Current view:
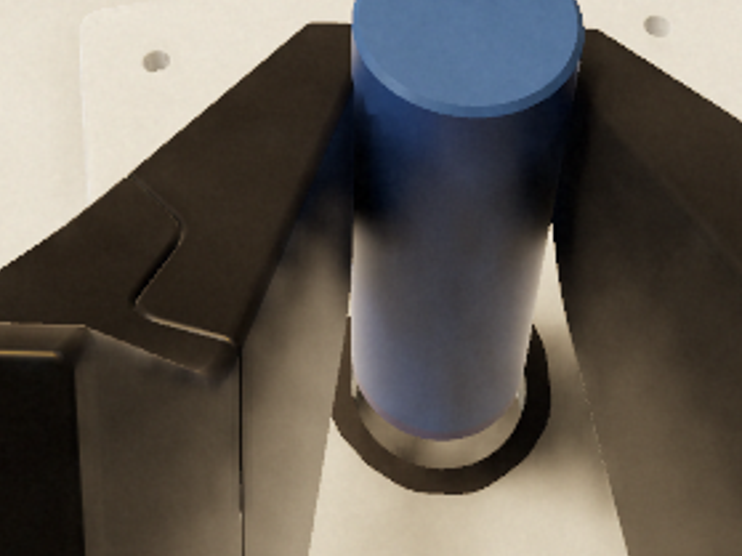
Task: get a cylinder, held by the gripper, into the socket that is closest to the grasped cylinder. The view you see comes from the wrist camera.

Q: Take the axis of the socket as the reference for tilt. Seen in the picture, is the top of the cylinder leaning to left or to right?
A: right
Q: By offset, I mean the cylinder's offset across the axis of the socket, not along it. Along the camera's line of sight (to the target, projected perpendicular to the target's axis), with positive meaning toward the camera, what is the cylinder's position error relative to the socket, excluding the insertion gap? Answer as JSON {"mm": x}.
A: {"mm": 1.6}
